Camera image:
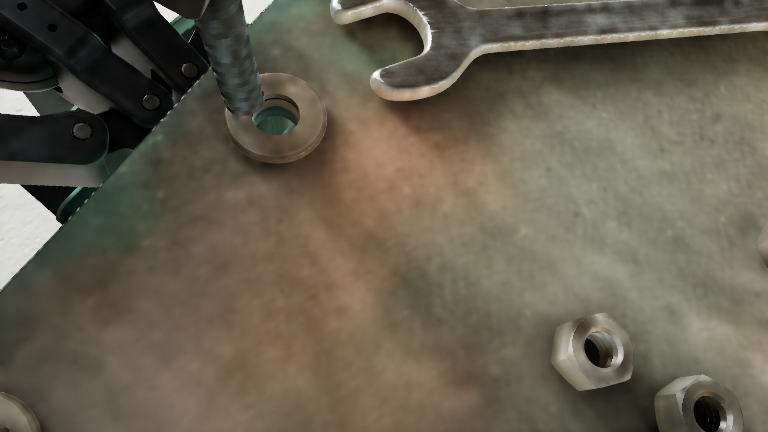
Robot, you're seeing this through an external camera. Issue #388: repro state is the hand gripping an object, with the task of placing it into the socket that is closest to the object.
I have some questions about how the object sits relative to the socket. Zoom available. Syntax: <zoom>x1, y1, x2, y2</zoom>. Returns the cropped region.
<zoom>140, 0, 360, 220</zoom>
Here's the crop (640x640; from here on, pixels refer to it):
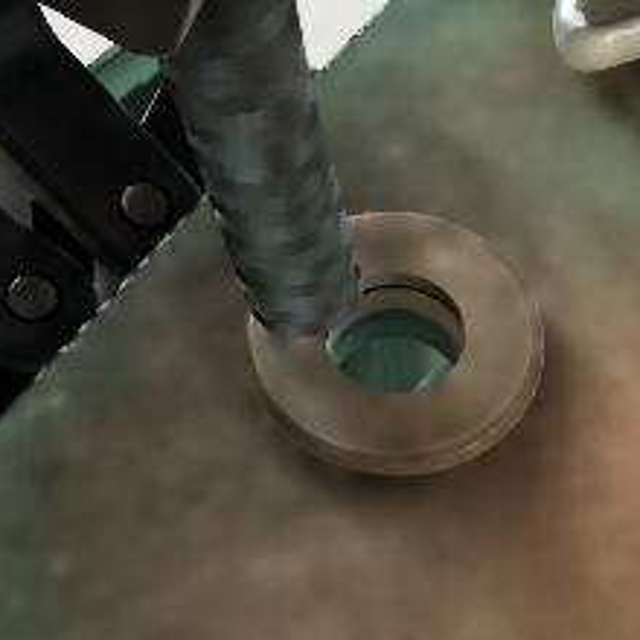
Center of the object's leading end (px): x=307, y=296
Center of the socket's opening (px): x=395, y=333
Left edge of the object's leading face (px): x=247, y=301
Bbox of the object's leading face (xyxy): [248, 250, 365, 343]
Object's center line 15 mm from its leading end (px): x=265, y=163
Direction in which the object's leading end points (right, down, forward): [-0.03, 0.44, 0.90]
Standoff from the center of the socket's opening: 3 mm
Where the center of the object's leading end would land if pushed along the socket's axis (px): x=308, y=315
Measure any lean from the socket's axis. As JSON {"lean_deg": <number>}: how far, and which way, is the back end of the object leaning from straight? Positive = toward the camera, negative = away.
{"lean_deg": -6}
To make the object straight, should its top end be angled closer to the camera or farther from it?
It should be angled closer to the camera.
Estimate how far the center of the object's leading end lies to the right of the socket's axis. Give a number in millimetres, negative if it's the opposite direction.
-7
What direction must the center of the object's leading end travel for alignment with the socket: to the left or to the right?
Right
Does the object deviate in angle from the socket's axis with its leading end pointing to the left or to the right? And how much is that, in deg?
8° right
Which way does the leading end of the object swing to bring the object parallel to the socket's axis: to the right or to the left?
Left
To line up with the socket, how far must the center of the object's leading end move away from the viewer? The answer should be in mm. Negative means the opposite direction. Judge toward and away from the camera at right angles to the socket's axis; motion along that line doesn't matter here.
-2
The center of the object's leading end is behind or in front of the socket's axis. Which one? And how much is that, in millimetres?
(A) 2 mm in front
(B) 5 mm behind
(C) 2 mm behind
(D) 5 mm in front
C
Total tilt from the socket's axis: 10°
